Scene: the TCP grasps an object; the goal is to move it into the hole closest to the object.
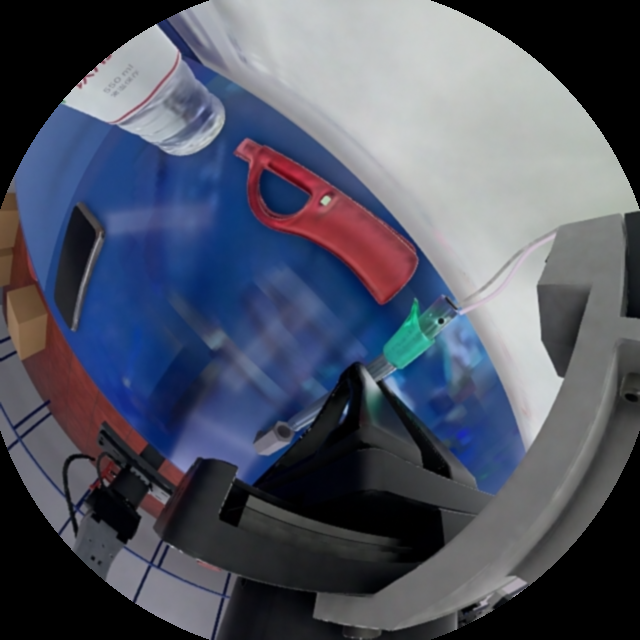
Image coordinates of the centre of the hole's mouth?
[284, 431]
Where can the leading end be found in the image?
[293, 425]
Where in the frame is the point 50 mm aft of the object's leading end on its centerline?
[334, 398]
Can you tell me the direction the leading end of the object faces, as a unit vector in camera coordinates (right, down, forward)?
[-0.55, 0.63, 0.55]
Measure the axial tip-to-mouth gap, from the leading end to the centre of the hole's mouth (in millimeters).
21.3 mm
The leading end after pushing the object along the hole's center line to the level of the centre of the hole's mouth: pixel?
[280, 434]
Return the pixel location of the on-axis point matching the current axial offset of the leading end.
[296, 422]
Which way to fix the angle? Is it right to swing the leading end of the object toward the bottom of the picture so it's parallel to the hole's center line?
Yes
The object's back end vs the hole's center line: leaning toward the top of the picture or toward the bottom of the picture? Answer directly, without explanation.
Down
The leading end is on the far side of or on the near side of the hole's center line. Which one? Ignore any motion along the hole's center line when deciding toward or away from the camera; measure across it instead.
Near side
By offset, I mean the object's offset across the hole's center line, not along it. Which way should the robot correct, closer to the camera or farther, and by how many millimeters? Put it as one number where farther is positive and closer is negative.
+4.6 mm
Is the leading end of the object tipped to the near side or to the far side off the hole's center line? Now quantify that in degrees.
Far side, 2°
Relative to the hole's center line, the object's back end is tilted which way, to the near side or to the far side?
Near side
